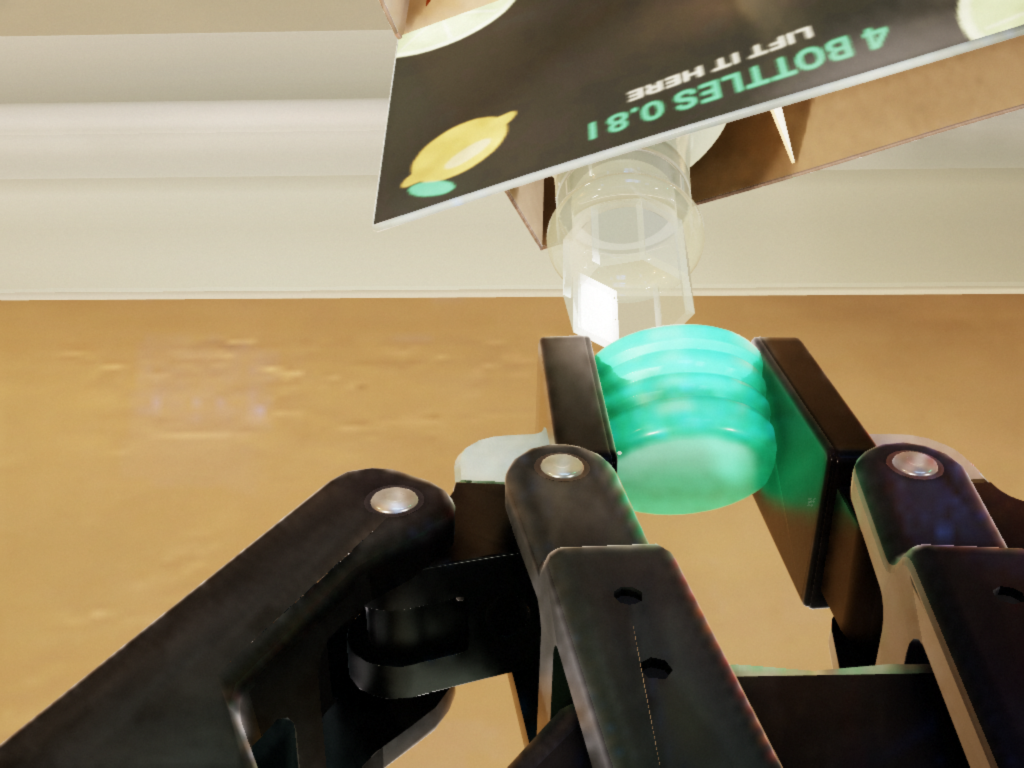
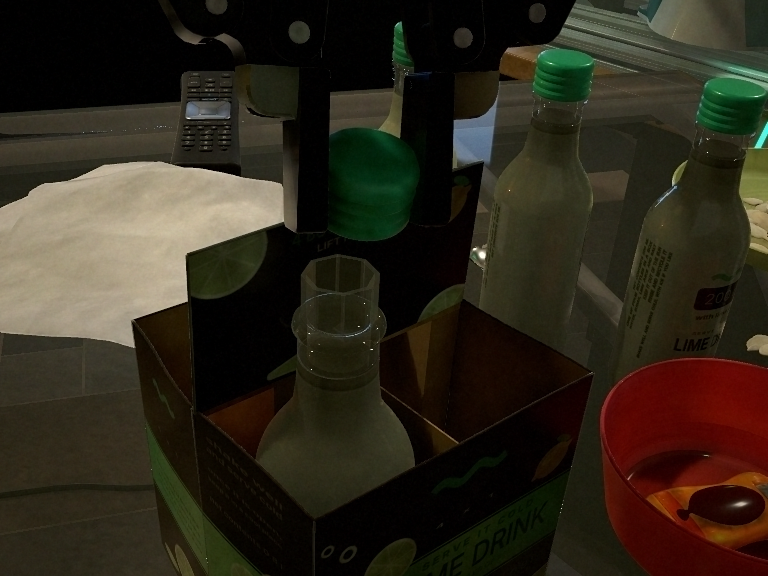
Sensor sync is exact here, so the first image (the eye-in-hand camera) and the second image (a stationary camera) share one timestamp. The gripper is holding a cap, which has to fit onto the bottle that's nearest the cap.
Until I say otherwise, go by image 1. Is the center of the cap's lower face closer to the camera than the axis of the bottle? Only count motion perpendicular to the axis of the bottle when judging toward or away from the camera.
Yes

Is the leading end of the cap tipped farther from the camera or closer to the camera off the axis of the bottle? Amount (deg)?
Closer, 13.2 degrees

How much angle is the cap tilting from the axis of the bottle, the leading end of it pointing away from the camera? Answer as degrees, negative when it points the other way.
-13.2

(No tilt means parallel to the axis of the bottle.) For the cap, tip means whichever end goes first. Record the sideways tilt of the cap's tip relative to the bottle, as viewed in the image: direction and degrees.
Left, 1.7°
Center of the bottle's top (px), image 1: (629, 304)
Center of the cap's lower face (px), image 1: (671, 372)
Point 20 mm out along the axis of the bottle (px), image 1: (634, 397)
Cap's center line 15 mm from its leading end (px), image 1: (682, 466)
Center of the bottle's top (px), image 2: (340, 274)
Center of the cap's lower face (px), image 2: (359, 209)
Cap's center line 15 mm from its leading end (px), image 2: (368, 161)
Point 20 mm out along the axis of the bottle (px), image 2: (342, 205)
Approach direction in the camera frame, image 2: [-0.05, 0.84, 0.54]
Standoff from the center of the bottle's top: 17 mm
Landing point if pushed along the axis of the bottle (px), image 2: (357, 267)
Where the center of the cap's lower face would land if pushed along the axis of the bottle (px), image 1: (664, 292)
